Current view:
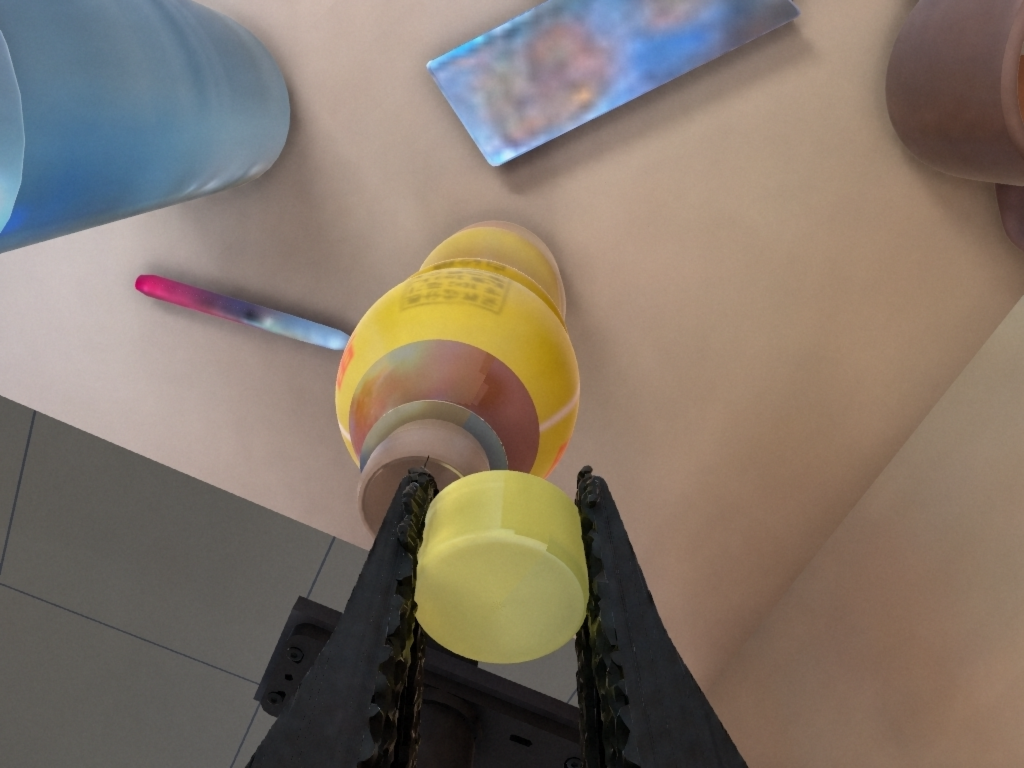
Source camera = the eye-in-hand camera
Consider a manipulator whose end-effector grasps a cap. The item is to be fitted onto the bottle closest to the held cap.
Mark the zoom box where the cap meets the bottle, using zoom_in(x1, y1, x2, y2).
zoom_in(130, 248, 650, 768)
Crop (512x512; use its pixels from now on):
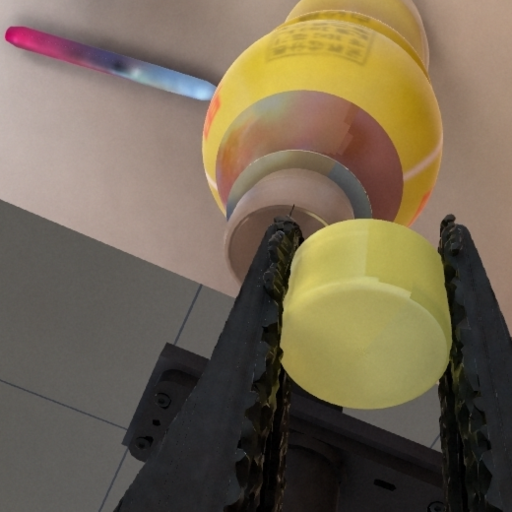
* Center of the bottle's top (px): (285, 257)
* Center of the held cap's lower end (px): (368, 283)
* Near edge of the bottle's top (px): (296, 202)
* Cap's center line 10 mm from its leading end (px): (365, 322)
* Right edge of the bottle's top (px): (347, 270)
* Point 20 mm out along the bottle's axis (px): (264, 320)
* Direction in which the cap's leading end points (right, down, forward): [0.04, -0.46, 0.89]
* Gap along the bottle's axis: 7.1 mm
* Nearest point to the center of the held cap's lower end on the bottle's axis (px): (279, 277)
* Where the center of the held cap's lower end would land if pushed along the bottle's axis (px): (370, 263)
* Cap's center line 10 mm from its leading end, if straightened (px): (364, 317)
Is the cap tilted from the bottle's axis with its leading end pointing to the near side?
Yes
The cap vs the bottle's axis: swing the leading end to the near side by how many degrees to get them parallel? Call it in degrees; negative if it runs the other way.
-6
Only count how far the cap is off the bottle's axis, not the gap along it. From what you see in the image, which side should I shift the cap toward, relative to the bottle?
The left
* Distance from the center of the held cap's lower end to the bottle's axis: 16.9 mm
